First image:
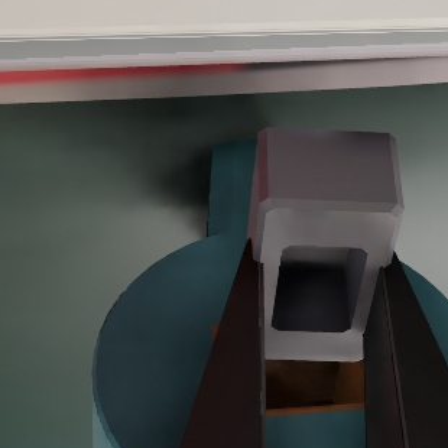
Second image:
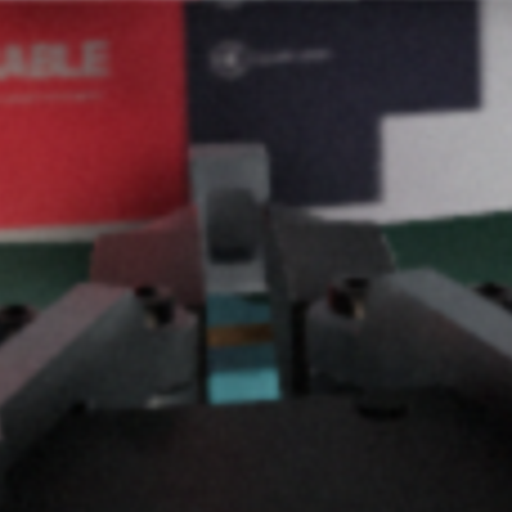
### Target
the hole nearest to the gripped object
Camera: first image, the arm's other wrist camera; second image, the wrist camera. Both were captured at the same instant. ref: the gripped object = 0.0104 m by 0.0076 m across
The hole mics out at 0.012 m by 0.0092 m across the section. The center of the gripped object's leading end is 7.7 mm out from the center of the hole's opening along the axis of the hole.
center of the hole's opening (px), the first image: (293, 365)
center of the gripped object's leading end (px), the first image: (302, 326)
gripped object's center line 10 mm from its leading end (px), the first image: (315, 251)
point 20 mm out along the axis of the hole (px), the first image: (320, 206)
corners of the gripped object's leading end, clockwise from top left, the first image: (241, 288), (360, 293), (366, 365), (241, 361)
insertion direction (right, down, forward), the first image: [-0.09, 0.71, 0.69]
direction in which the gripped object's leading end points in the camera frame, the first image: [-0.08, 0.66, 0.75]
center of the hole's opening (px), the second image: (232, 335)
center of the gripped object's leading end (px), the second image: (231, 286)
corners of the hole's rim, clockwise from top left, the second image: (185, 329), (268, 323), (281, 340), (196, 346)
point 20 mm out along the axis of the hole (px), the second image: (229, 197)
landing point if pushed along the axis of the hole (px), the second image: (232, 338)
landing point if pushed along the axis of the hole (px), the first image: (293, 382)
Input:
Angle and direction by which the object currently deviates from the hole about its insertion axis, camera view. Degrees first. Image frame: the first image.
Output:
7.3° clockwise
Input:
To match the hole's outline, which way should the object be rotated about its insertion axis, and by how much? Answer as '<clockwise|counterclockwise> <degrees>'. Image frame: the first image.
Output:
counterclockwise 7.3
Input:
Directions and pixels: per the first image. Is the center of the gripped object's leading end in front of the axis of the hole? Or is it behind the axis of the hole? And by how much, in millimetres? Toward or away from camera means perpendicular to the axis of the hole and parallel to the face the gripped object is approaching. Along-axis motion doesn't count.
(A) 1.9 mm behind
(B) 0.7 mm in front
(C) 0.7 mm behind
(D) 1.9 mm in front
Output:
D
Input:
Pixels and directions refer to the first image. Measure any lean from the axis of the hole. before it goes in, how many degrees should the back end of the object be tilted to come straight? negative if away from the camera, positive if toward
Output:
-4.3°
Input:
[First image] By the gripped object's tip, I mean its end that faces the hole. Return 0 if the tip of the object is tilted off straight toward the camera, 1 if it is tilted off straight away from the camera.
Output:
1
